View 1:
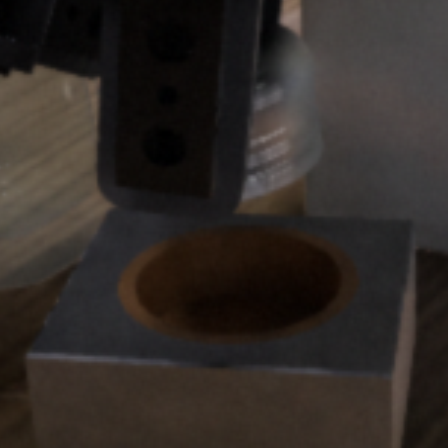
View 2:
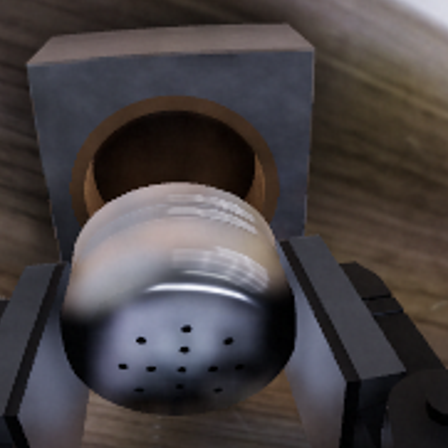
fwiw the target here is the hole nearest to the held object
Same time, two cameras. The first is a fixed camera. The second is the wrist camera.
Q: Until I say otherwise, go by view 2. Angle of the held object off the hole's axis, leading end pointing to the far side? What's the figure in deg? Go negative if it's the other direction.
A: -7
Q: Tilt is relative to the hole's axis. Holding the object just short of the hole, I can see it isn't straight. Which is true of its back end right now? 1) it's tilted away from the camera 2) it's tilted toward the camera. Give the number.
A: 1
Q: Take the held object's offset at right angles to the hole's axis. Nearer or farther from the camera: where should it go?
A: nearer
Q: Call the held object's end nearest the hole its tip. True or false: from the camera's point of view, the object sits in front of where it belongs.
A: False
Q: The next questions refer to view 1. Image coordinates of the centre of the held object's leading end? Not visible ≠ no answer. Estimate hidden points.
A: (222, 161)
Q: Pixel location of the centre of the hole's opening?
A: (238, 280)
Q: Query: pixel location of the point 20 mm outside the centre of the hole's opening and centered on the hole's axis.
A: (232, 173)
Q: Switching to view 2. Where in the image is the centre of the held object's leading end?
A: (175, 267)
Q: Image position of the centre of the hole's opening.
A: (174, 195)
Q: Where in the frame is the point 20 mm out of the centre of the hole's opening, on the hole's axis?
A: (176, 252)
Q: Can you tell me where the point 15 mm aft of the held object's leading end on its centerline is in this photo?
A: (180, 338)
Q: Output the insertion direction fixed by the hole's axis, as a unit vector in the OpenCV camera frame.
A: [-0.04, -0.52, 0.86]
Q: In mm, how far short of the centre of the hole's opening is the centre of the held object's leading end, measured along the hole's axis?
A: 21.9 mm
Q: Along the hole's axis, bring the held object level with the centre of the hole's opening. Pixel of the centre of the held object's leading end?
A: (174, 202)
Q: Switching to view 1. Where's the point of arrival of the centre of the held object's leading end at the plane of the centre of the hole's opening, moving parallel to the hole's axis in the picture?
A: (229, 278)
